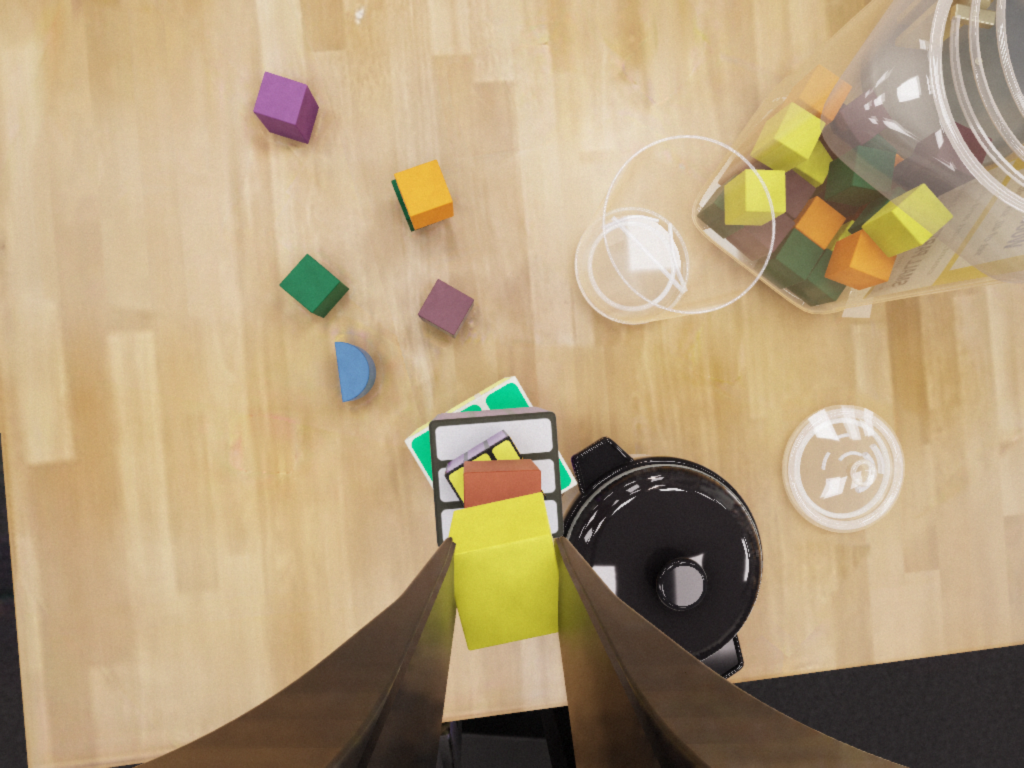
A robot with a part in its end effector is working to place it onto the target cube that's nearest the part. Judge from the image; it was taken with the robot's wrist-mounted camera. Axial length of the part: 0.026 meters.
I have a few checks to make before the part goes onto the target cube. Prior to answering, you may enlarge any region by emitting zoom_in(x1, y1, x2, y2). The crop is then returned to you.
zoom_in(380, 420, 600, 640)
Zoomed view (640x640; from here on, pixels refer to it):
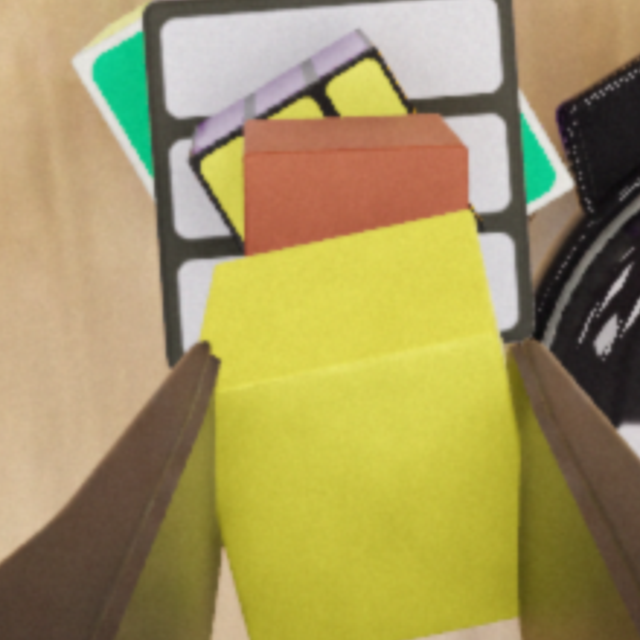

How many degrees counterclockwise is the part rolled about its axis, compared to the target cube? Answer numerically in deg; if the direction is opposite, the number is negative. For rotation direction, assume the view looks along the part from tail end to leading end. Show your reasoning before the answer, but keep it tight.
Across its leading end, its midline runs from [243, 381] to [498, 326]
Matched to the target cube, that would run from [239, 357] to [501, 350]
So it's rolled about 11° counterclockwise
So: +11

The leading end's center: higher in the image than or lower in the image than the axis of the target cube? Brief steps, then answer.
Leading end at [370, 354], target cube at [359, 262]
Gap along the axis ≈ 22.4 mm
Pushed straight on, it lands at [355, 293]
Its miss has a component of 30.4 px toward the bottom of the picture
Scale that way ≈ 8.87 px/mm
Offset = 30.4 / 8.87 = 3.4 mm
So: lower

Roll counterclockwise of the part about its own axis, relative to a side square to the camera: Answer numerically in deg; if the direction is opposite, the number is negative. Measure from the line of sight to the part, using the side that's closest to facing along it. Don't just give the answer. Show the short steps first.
Across its leading end, its midline runs from [243, 381] to [498, 326]
Square to the camera, that would run from [239, 357] to [501, 350]
So it's rolled about 11° counterclockwise
So: +11

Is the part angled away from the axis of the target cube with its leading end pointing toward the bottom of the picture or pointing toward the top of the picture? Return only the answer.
up

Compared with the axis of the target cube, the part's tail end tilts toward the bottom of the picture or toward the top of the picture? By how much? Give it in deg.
down, 11°

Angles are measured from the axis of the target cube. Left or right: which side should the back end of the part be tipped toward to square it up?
Right

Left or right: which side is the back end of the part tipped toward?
Left

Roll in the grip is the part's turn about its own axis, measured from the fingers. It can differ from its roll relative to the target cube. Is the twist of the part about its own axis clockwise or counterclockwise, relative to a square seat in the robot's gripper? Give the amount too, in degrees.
counterclockwise, 13°
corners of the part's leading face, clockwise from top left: [212, 262], [472, 206], [524, 443], [273, 496]
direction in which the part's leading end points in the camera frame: [-0.02, -0.19, 0.98]
